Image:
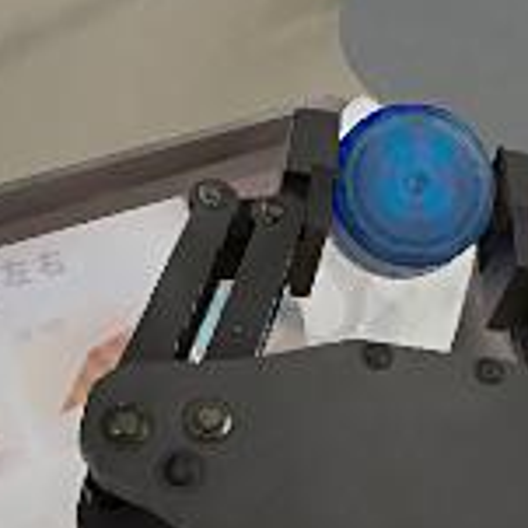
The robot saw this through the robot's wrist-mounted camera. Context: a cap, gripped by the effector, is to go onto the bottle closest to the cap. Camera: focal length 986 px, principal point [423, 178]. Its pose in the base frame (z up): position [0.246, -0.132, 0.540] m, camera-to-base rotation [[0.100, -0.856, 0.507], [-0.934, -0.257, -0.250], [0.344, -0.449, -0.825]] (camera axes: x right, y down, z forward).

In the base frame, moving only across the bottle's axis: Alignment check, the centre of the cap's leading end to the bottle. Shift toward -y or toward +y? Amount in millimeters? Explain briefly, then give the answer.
Move to the right ≈ -8.5 mm, along [0.11, -0.99, 0.00]
Move toward the bottom of the picture ≈ 7.3 mm, along [-0.99, -0.11, 0.00]
y: -8.5 × -0.99 + 7.3 × -0.11 = 7.6 mm
=> +y, 7.6 mm

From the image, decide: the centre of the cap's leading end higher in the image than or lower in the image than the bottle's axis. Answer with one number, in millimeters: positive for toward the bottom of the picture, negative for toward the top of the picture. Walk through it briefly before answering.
Leading end at [396, 200], bottle at [313, 284]
Gap along the axis ≈ 30.3 mm
Pushed straight on, it lands at [352, 259]
Its miss has a component of 30.8 px toward the top of the picture
Scale that way ≈ 4.22 px/mm
Offset = 30.8 / 4.22 = 7.3 mm
=> -7.3

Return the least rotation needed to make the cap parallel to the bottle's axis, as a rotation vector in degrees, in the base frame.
[4, 16, 0]

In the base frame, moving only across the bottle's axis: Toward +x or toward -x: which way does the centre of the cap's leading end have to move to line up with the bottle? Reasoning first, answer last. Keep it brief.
Move to the right ≈ -8.5 mm, along [0.11, -0.99, 0.00]
Move toward the bottom of the picture ≈ 7.3 mm, along [-0.99, -0.11, 0.00]
x: -8.5 × 0.11 + 7.3 × -0.99 = -8.2 mm
=> -x

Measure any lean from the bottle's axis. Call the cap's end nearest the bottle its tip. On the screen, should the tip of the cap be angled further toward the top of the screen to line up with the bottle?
No

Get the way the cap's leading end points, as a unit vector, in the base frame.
[0.27, -0.07, -0.96]

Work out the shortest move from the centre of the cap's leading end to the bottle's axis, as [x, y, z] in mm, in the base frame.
[-8.1, 7.7, 0.0]

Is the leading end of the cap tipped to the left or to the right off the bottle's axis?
Right

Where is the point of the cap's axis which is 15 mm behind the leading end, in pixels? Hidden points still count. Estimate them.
[414, 184]

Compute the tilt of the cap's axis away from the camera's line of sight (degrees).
17°
